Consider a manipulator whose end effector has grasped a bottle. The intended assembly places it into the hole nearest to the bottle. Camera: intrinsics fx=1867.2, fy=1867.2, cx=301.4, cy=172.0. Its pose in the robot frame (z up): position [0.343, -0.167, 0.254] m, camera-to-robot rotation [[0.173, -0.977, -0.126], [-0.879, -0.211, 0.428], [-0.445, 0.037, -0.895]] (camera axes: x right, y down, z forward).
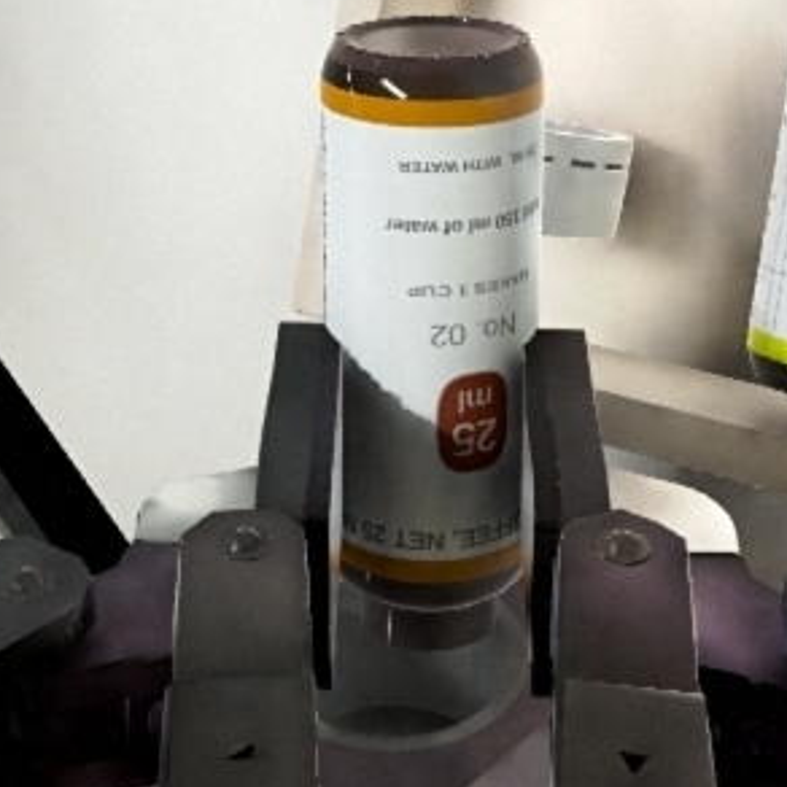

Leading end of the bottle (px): [428, 614]
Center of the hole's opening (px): [391, 651]
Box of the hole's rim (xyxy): [271, 574, 511, 737]
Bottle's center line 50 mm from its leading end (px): [431, 212]
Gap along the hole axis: 4.1 mm
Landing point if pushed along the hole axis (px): [428, 641]
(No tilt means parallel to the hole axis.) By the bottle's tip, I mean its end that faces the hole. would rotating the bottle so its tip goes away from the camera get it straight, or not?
yes
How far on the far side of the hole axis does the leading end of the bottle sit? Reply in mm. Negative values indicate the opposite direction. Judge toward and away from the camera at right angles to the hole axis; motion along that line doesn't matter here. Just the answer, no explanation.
1.8
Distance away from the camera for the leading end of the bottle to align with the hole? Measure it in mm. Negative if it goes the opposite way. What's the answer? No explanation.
-1.8
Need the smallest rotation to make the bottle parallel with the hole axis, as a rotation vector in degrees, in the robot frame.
[2, -8, -3]
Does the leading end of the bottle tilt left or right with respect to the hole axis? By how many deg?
Left, 1°
